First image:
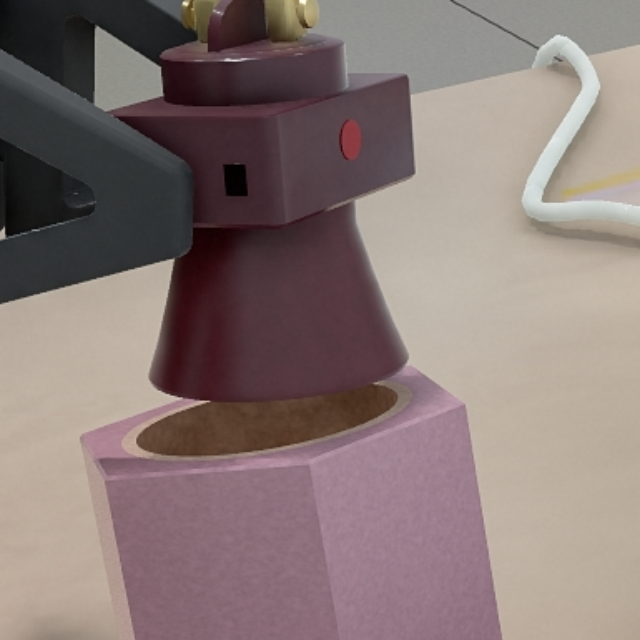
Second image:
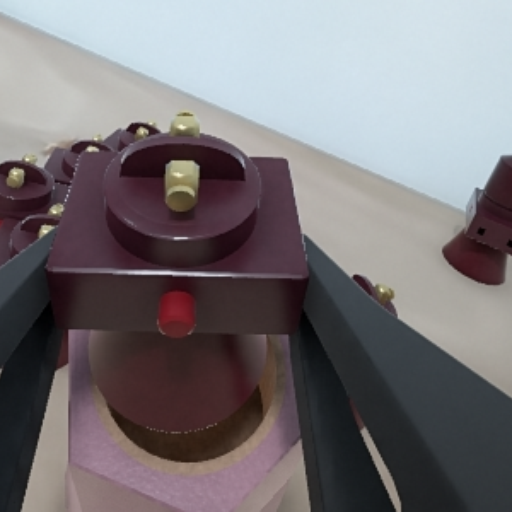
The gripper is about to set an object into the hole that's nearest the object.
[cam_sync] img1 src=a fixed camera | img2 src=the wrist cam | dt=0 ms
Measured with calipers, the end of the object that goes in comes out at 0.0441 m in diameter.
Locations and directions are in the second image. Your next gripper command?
Tilt the object's rear end 5° closer to the camera, pivoting on its leading end. Move the object 3.2 mm right and 1.9 mm closer to the camera. Then slide it straight in.
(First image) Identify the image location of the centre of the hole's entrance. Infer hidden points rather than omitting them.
(267, 417)
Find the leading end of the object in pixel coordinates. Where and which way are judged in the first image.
(279, 368)
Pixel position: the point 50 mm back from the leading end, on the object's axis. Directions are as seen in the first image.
(254, 73)
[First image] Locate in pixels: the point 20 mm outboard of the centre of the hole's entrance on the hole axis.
(247, 302)
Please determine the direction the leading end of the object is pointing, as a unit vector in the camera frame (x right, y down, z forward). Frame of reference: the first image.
[0.07, 0.97, 0.25]
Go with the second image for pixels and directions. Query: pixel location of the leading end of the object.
(178, 339)
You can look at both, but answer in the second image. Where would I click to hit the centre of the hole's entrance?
(189, 362)
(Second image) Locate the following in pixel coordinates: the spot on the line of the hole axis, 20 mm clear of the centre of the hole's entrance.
(193, 322)
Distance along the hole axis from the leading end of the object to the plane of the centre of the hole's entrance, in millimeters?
7.6 mm
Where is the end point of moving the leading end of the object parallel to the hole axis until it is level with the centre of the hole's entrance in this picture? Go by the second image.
(177, 353)
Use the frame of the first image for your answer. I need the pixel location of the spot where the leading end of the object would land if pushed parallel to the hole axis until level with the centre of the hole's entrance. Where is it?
(286, 412)
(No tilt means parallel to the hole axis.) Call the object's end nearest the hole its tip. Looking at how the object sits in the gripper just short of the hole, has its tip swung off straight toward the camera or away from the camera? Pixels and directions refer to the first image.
Its tip has swung 2° away from the camera.
